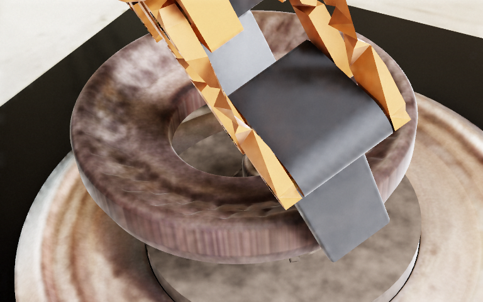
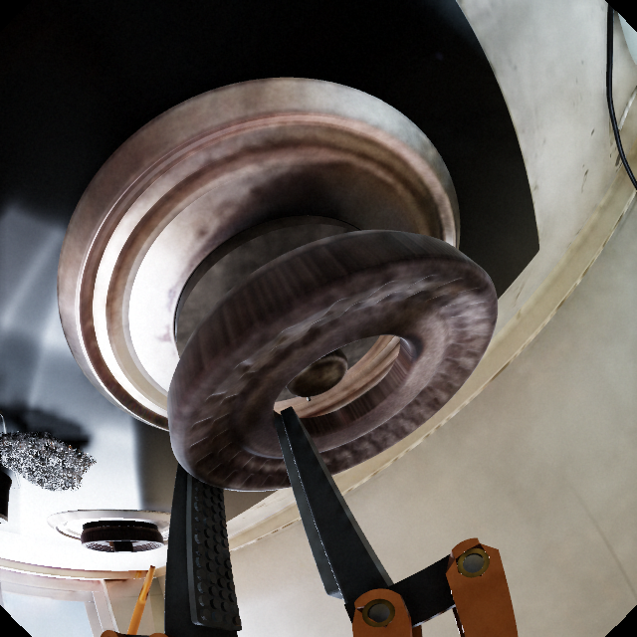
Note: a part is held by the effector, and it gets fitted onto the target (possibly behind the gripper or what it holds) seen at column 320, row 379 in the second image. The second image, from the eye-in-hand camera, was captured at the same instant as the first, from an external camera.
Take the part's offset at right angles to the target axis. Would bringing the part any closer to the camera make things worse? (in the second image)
Yes
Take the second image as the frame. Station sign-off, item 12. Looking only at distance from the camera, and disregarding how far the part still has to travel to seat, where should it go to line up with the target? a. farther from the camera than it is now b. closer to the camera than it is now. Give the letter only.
a
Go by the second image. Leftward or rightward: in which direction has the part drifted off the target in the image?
Rightward
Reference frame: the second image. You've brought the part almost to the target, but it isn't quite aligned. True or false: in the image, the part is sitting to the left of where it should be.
False
